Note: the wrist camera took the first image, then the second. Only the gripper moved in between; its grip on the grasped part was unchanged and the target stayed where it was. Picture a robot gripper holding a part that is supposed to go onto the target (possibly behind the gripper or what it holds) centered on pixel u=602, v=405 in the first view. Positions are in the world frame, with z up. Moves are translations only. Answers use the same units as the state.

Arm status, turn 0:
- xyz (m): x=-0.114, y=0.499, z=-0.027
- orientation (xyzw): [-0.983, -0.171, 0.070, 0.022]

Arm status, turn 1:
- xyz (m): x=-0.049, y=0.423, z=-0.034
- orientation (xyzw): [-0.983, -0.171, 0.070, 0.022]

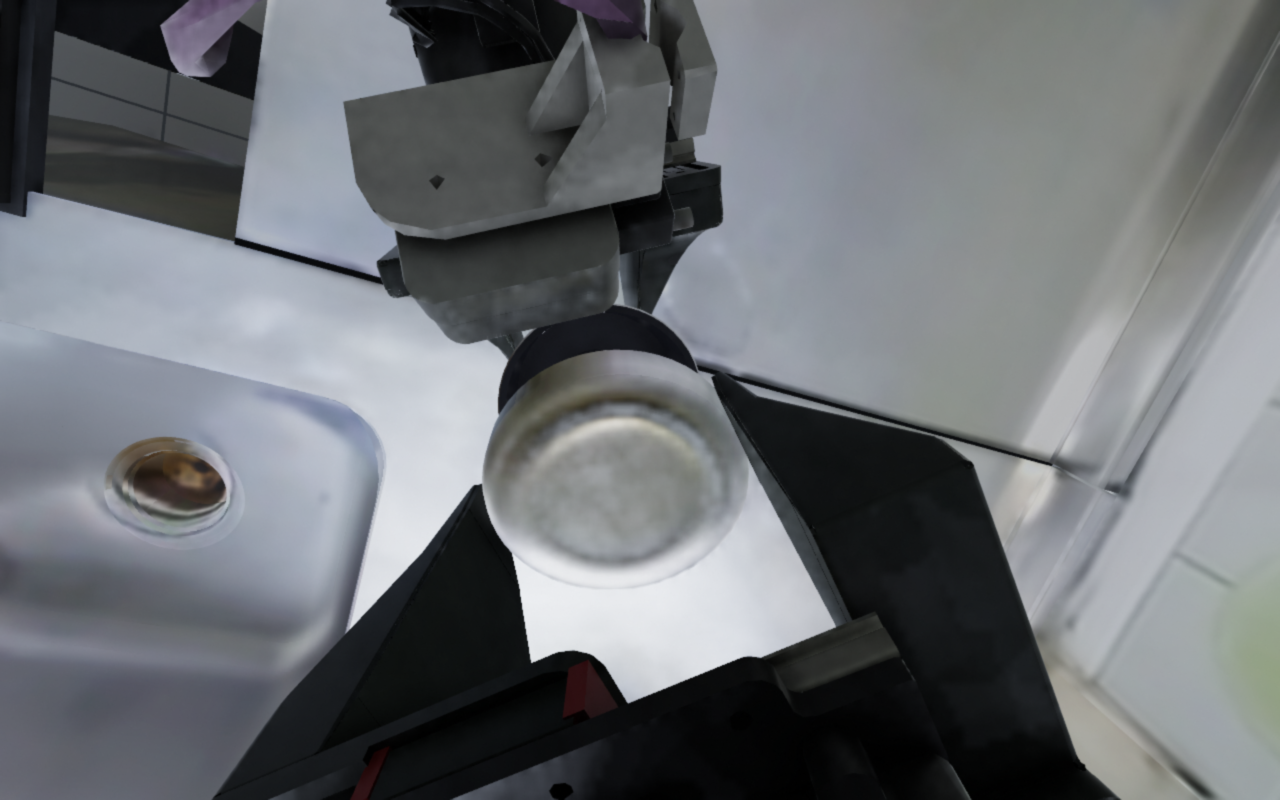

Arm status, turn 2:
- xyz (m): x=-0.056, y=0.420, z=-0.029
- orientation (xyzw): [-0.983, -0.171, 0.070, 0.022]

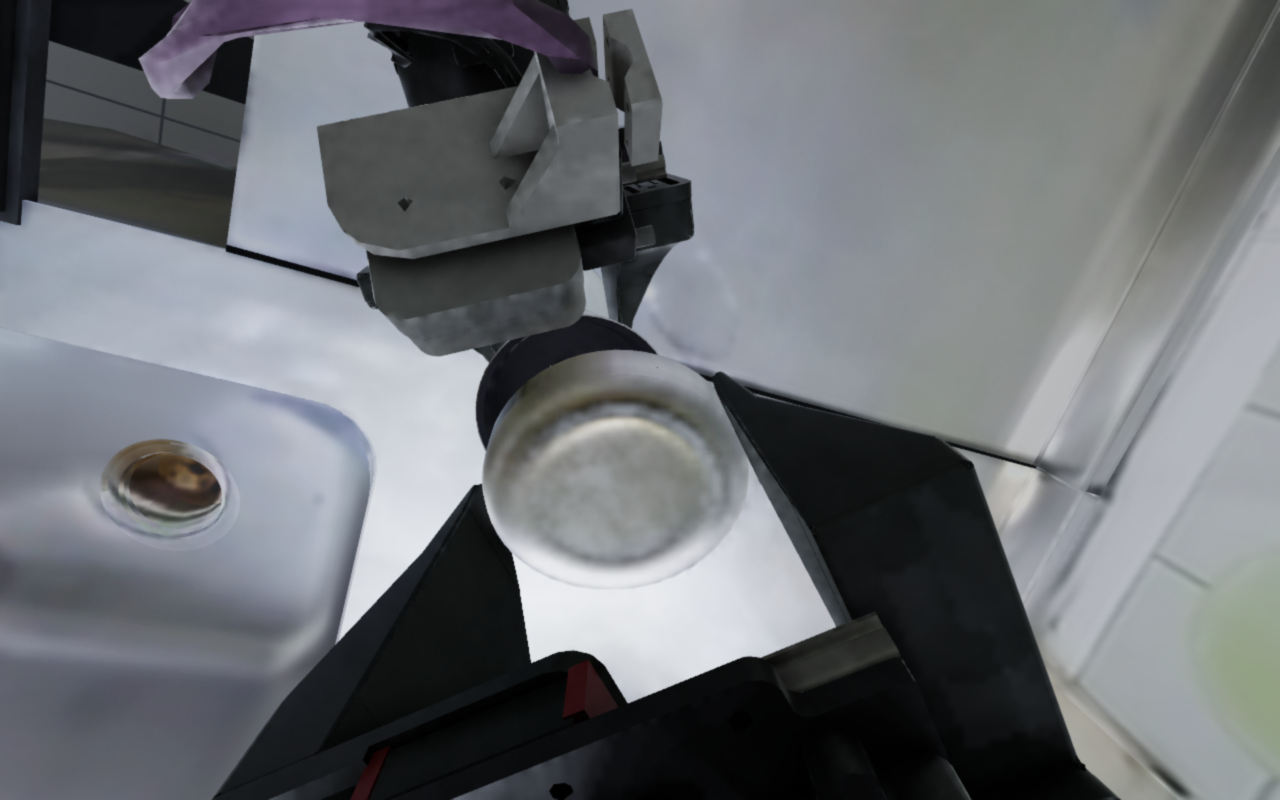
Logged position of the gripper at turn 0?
x=-0.114, y=0.499, z=-0.027
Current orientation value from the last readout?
[-0.983, -0.171, 0.070, 0.022]
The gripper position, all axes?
x=-0.056, y=0.420, z=-0.029
